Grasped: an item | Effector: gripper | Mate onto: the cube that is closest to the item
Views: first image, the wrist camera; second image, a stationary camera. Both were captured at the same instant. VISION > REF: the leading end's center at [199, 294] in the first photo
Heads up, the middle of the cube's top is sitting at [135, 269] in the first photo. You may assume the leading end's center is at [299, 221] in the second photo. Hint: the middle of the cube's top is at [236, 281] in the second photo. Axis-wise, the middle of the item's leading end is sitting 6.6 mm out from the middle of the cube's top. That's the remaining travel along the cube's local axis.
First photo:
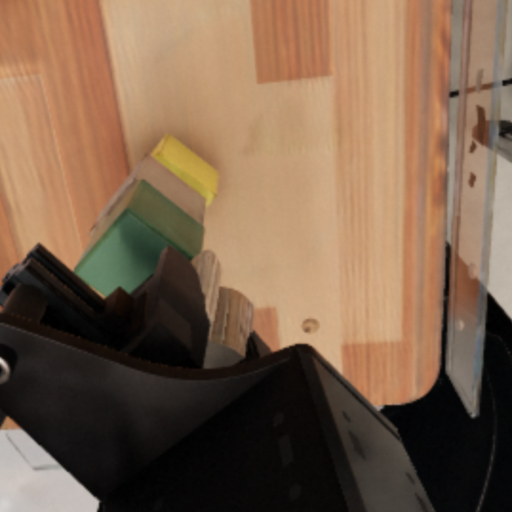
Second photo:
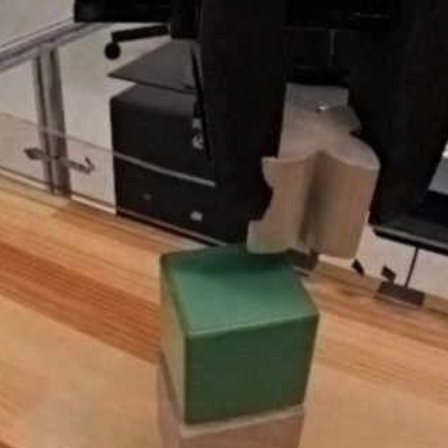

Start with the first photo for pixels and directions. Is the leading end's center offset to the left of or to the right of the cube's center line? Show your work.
Leading end at [199, 294], cube at [135, 269]
Gap along the axis ≈ 6.6 mm
Pushed straight on, it lands at [200, 283]
Its miss has a component of 65.9 px to the right
Scale that way ≈ 3.29 px/mm
Offset = 65.9 / 3.29 = 20.0 mm
Final answer: right
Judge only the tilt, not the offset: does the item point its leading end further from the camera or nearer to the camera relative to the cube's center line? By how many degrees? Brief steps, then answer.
If it were straight, the item would be seen about 30° from end-on
It's seen about 37° from end-on
Its back end leans 37 - 30 = 7° further from the camera, so its leading end points nearer to the camera
Final answer: nearer, 7 degrees
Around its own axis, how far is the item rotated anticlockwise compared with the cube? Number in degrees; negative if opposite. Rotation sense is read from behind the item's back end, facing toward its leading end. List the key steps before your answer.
Across its leading end, its midline runs from [166, 310] to [233, 277]
Matched to the cube, that would run from [174, 317] to [225, 269]
So it's rolled about 16° clockwise
Final answer: -16
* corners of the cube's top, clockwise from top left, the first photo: [126, 207], [202, 265], [144, 327], [70, 274]
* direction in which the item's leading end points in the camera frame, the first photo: [0.11, -0.49, 0.87]
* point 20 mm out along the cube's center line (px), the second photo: [240, 200]
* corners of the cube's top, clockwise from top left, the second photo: [157, 251], [276, 235], [323, 313], [185, 336]
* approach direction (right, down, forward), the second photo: [0.03, 0.88, 0.48]
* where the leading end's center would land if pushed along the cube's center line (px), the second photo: [297, 245]
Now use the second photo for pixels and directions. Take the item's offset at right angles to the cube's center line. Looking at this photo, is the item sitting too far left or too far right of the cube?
It's sitting too far right.
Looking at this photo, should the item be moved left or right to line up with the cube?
It should be moved left.
